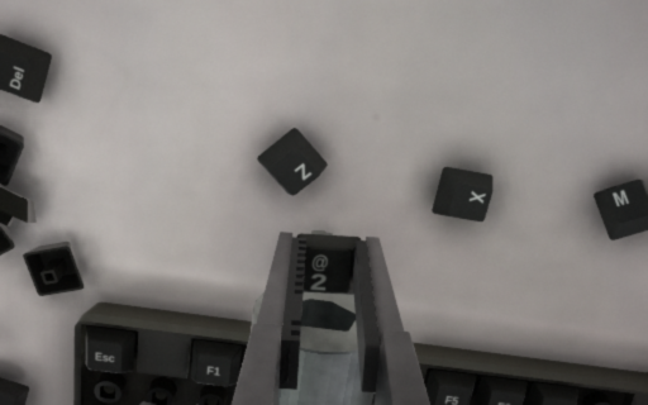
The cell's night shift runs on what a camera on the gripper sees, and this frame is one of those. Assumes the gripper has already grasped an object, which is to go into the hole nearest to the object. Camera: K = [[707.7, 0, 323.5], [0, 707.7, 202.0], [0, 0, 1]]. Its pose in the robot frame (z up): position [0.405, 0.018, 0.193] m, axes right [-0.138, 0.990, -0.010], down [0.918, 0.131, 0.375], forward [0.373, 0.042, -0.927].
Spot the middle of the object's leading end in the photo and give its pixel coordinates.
(325, 295)
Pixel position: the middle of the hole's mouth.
(320, 313)
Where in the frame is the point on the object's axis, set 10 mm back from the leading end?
(327, 264)
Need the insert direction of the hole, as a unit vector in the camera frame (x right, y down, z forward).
[-0.14, 0.92, 0.37]
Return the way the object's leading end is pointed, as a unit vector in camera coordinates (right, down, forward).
[-0.06, 0.93, 0.37]
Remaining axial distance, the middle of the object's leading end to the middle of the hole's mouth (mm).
8.2 mm
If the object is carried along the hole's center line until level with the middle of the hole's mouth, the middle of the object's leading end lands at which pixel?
(321, 319)
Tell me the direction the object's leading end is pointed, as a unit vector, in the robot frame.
[1.00, 0.08, 0.01]
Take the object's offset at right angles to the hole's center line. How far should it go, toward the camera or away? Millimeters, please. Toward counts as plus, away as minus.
-3.2 mm
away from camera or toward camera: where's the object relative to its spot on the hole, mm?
toward camera, 3.2 mm
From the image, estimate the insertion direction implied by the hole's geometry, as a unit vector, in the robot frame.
[1.00, 0.00, 0.00]
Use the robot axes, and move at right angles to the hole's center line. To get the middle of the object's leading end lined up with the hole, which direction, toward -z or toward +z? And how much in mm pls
-z, 3.2 mm
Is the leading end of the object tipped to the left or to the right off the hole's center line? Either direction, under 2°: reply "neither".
right
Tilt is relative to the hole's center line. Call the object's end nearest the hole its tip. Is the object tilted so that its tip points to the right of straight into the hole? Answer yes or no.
yes
